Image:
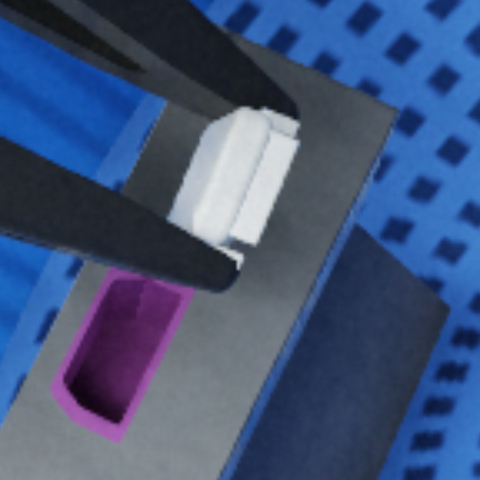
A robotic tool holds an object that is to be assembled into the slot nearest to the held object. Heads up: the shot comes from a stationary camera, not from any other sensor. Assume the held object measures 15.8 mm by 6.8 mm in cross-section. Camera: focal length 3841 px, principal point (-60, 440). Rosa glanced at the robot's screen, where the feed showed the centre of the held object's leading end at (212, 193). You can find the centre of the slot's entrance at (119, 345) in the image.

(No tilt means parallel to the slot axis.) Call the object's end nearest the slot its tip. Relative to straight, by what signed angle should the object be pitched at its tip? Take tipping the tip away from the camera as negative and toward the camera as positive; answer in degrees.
+16°
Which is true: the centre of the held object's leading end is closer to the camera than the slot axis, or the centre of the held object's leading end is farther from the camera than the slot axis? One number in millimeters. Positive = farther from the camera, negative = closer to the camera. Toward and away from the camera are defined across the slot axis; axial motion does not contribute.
6.6
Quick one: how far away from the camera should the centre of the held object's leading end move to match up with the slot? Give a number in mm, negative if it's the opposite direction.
-6.6
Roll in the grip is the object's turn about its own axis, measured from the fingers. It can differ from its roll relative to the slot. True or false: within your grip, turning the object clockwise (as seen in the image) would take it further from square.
False
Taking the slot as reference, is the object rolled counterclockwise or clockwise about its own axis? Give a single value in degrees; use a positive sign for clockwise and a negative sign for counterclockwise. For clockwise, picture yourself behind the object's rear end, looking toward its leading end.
-4
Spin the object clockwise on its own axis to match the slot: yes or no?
Yes
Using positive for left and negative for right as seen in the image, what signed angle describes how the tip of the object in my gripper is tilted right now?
7°
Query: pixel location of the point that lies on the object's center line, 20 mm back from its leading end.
(241, 181)
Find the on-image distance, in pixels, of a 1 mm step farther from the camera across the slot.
8.5
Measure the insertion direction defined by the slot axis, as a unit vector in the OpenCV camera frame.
[-0.03, 0.29, 0.96]
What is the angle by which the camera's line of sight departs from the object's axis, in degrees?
9°
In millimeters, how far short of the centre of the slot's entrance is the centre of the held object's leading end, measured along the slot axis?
35.3 mm
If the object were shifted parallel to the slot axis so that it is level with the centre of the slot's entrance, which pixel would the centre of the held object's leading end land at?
(180, 303)
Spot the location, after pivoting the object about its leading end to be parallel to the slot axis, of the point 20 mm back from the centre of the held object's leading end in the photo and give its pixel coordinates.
(233, 122)
